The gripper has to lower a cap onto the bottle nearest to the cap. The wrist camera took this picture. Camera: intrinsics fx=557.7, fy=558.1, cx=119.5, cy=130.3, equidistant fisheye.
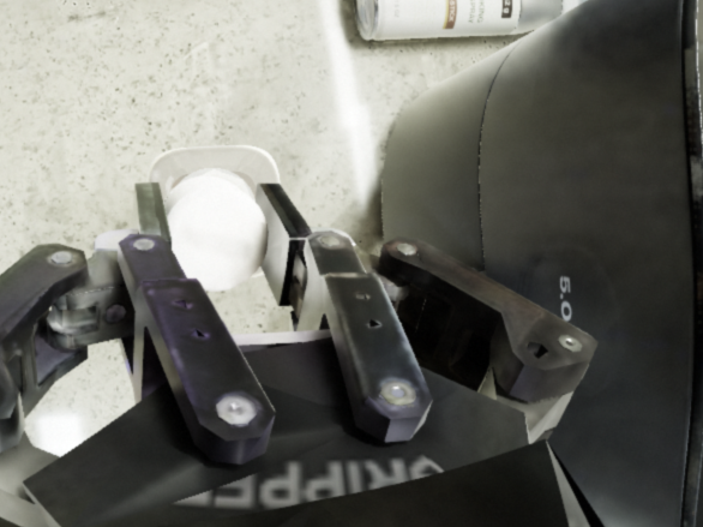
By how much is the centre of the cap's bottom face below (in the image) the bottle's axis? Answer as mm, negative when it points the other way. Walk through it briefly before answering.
Lower end at x=205, y=224, bottle at x=215, y=209
Gap along the axis ≈ 5.0 mm
Pushed straight on, it lands at x=205, y=224
Its miss has a component of 14.8 px toward the bottom of the picture
Scale that way ≈ 3.05 px/mm
Offset = 14.8 / 3.05 = 4.9 mm
Answer: +4.9

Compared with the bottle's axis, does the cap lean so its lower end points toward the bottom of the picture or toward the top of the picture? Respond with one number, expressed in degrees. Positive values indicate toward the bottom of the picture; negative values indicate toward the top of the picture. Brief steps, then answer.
Lower end at x=205, y=224
20 mm back along its center line: x=215, y=237
If it were straight, that would be at x=205, y=225
The difference has a component of 12.6 px toward the bottom of the picture
At about 3.53 px/mm, that's 12.6 / 3.53 = 3.6 mm
Its tail end leans asin(3.6 / 20) = 10° that way, so its lower end points toward the top of the picture
Answer: -10

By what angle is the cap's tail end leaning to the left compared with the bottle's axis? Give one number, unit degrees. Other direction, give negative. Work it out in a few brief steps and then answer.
Lower end at x=205, y=224
20 mm back along its center line: x=215, y=237
If it were straight, that would be at x=205, y=225
The difference has a component of 10.0 px to the right
At about 3.53 px/mm, that's 10.0 / 3.53 = 2.8 mm
Its tail end leans asin(2.8 / 20) = 8° that way, so its lower end points to the left
Answer: -8

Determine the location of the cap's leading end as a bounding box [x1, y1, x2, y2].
[156, 175, 253, 272]

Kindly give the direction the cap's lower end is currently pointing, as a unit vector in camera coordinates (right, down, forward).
[0.01, -0.01, 1.00]

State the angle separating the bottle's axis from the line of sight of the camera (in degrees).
1 degree

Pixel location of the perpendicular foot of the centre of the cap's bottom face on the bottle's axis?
x=216, y=209
